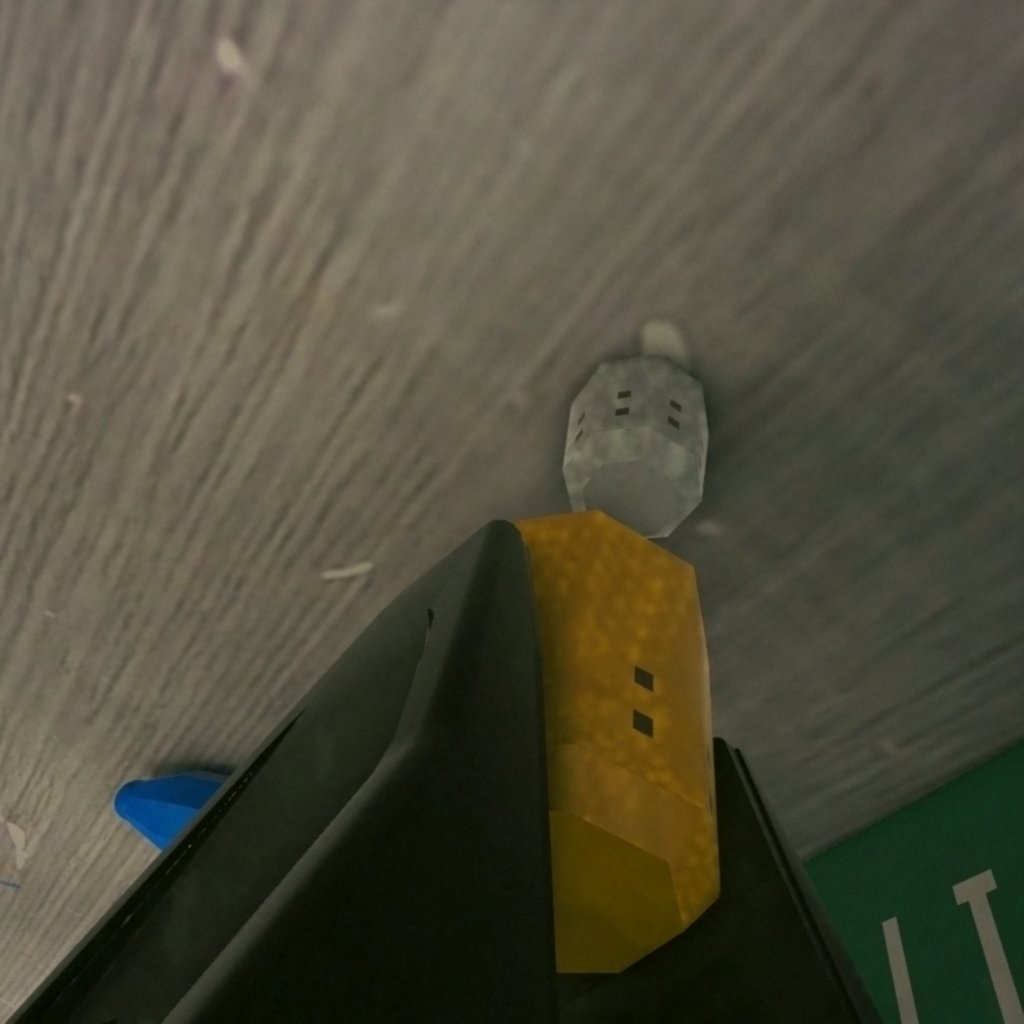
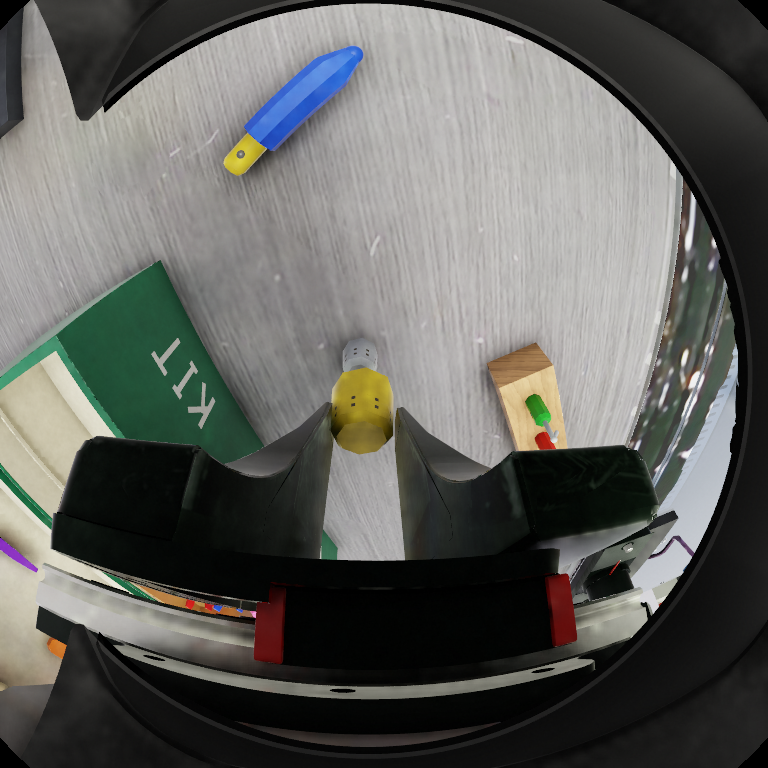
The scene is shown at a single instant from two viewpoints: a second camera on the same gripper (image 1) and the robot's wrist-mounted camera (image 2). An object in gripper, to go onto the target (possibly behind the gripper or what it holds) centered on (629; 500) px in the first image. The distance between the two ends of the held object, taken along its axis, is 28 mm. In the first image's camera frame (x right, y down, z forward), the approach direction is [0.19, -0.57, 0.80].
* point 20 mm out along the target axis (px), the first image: (615, 618)
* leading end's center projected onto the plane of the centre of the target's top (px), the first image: (591, 506)
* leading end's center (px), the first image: (568, 623)
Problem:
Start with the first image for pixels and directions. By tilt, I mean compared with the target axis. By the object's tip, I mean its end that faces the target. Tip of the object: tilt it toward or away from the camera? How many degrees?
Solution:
Toward, 3°
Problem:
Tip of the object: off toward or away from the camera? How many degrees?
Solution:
Away, 3°
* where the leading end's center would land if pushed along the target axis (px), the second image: (363, 367)
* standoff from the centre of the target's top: 20.0 mm
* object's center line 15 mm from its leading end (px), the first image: (555, 745)
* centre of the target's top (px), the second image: (359, 374)
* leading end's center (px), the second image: (362, 391)
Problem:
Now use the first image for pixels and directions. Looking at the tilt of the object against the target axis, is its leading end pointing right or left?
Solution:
left
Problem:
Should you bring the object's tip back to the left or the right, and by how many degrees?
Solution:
The right, 3°
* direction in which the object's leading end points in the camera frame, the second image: [-0.03, -0.63, 0.77]
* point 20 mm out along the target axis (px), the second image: (358, 398)
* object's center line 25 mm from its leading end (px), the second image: (361, 432)
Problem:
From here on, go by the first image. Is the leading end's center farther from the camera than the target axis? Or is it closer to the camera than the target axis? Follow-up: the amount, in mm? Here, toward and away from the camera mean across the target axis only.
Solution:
farther, 1.7 mm
